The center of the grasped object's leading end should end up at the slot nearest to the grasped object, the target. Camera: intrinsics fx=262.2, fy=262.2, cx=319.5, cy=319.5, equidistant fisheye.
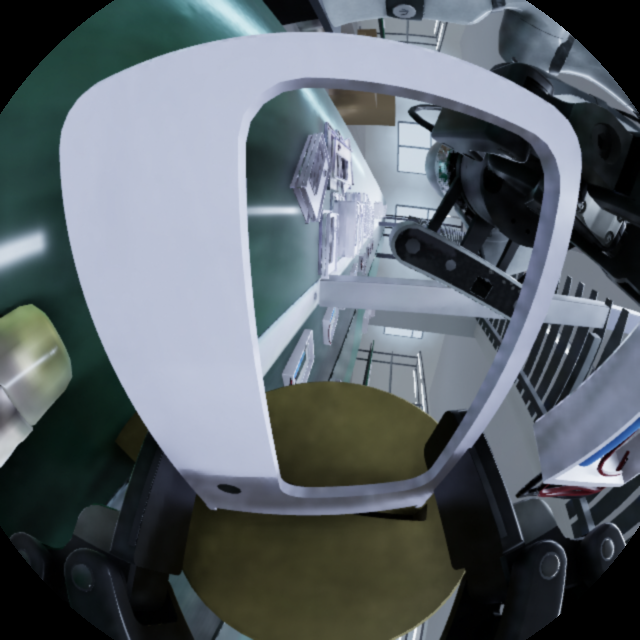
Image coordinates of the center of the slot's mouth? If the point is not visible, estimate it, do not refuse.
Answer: (323, 499)

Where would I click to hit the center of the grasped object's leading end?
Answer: (316, 510)

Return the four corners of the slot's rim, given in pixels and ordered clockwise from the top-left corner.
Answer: (233, 465), (427, 503), (426, 521), (226, 480)

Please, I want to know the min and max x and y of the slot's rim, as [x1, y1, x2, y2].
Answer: [226, 465, 427, 521]

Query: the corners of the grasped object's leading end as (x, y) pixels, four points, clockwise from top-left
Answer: (212, 495), (417, 493), (421, 506), (209, 509)

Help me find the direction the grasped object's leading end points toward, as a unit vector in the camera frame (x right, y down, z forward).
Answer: [-0.03, 0.86, 0.51]

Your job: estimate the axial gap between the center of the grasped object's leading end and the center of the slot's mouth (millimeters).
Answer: 2.5 mm

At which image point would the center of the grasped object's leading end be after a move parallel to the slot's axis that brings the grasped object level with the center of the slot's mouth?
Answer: (316, 512)

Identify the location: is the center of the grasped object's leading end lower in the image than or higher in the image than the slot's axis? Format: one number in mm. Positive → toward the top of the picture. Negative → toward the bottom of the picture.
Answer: -4.4

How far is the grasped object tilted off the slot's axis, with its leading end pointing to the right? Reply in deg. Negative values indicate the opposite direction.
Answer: -3

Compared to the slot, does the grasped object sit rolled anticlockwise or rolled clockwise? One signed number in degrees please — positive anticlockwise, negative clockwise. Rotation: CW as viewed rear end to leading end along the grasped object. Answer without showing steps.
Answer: 16

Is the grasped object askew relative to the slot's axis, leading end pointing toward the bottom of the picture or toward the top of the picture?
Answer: Down
